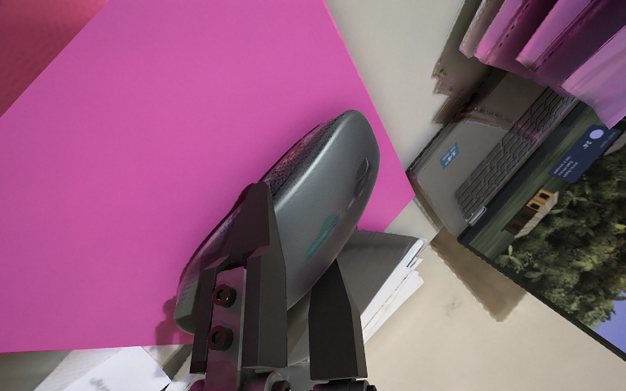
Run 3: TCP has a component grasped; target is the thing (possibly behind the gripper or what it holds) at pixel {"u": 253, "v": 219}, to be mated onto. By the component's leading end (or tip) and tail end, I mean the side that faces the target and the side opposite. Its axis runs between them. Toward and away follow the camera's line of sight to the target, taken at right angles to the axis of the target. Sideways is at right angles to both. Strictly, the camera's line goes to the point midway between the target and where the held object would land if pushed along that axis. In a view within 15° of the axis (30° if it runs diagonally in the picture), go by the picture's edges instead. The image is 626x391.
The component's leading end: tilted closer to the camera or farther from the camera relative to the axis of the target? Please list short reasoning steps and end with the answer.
If it were straight, the component would be seen about 55° from end-on
It's seen about 49° from end-on
Its tail end leans 55 - 49 = 6° closer to the camera, so its leading end points farther from the camera
Final answer: Farther
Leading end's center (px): (282, 217)
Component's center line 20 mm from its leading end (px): (310, 242)
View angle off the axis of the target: 52°
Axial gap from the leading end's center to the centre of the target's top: 8.8 mm
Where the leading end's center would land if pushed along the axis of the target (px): (272, 206)
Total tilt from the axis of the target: 7°
